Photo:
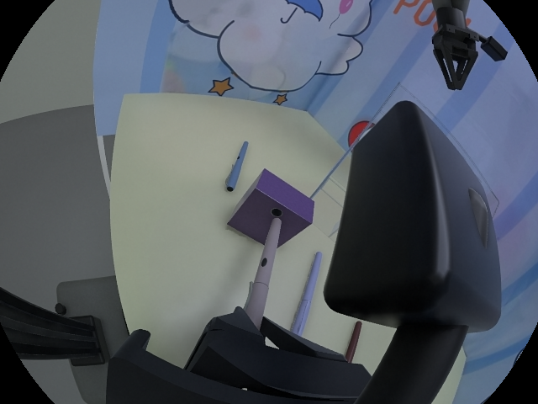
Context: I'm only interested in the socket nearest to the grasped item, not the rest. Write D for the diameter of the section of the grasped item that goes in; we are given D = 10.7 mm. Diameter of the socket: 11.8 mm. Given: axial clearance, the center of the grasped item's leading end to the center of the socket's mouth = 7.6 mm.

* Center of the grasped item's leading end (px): (277, 220)
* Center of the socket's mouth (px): (276, 212)
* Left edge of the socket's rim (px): (271, 211)
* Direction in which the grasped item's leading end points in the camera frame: [0.18, -0.54, 0.82]
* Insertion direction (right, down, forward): [0.23, -0.66, 0.71]
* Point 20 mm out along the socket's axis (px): (272, 226)
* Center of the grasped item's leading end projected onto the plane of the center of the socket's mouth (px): (278, 215)
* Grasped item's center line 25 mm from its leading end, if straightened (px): (272, 238)

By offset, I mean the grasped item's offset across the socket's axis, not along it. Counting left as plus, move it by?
2.9 mm

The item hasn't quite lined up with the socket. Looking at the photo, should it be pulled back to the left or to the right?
It should be pulled back to the left.

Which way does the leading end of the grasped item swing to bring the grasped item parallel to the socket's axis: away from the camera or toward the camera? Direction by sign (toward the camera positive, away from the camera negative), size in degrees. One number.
10

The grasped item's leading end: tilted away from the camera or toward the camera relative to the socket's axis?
Away

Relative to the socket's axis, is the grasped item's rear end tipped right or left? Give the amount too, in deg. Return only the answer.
Right, 1 degree
